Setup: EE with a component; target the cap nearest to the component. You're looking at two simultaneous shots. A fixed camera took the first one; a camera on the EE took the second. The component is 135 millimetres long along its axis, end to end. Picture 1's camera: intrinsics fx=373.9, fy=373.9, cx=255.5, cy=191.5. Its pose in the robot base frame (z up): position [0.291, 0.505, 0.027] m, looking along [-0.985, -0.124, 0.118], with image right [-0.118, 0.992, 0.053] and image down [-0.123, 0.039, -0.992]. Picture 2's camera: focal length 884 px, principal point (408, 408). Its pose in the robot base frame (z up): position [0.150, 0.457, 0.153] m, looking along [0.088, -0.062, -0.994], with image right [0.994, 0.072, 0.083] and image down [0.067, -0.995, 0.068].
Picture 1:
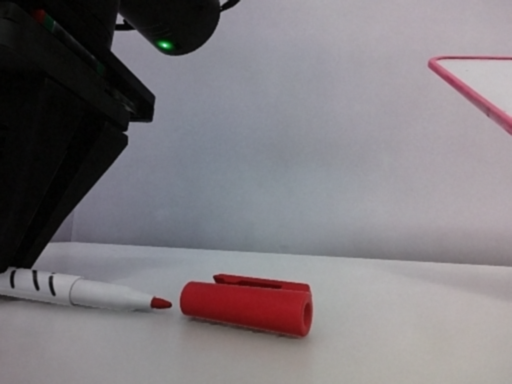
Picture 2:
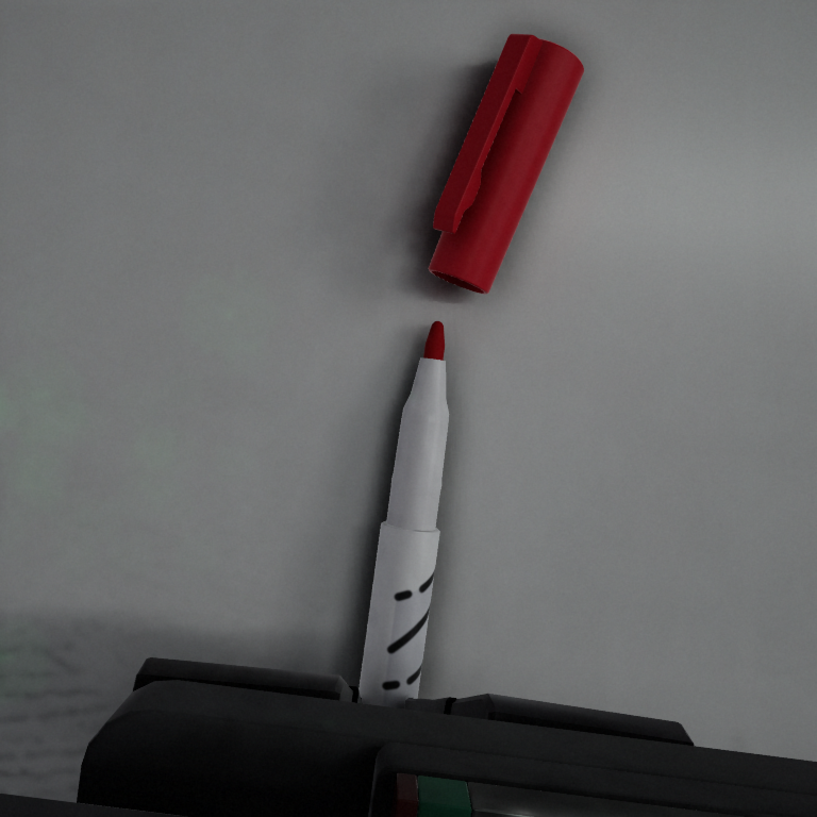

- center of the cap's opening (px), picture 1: (189, 298)
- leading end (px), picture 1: (171, 305)
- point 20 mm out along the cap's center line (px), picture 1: (141, 291)
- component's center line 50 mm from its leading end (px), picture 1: (41, 285)
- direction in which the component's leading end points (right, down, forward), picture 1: [0.98, 0.08, -0.19]
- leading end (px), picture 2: (438, 320)
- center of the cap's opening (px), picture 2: (457, 282)
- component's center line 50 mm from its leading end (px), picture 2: (399, 612)
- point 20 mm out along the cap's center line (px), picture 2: (412, 393)
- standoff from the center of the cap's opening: 7 mm
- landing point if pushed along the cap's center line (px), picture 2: (453, 282)
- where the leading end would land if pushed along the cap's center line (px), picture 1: (189, 308)
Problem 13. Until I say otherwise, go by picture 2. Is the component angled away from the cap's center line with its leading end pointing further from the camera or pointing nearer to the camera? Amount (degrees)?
further, 2°
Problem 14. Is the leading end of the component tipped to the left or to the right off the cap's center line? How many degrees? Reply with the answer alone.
left, 14°
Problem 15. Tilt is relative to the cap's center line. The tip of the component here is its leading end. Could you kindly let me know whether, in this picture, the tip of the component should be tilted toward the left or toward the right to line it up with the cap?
The tip should be tilted toward the right.
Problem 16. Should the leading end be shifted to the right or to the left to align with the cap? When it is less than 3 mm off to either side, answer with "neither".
neither
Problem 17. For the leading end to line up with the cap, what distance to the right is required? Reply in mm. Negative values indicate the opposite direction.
1
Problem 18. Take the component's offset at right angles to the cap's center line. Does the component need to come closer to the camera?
Yes.
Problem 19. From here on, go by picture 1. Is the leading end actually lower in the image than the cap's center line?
yes
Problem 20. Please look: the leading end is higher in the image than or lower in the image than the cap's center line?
lower
